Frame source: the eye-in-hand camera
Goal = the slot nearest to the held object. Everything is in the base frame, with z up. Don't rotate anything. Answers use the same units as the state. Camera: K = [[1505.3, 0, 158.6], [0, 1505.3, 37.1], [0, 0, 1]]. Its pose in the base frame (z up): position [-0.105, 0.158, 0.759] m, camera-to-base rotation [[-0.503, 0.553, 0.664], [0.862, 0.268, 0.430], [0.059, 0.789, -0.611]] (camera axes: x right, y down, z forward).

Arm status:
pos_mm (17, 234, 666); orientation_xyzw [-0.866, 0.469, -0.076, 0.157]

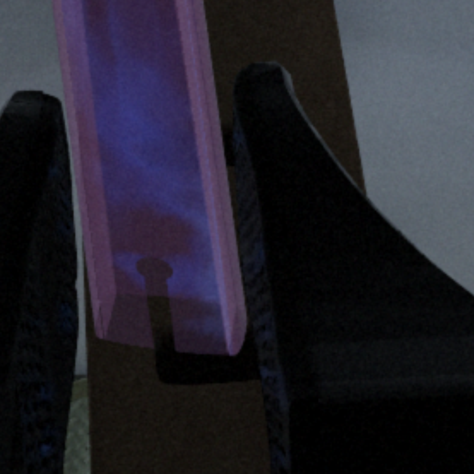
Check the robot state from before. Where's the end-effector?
(17, 234, 666)

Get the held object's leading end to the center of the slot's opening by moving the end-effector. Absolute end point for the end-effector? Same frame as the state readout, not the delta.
(26, 249, 662)
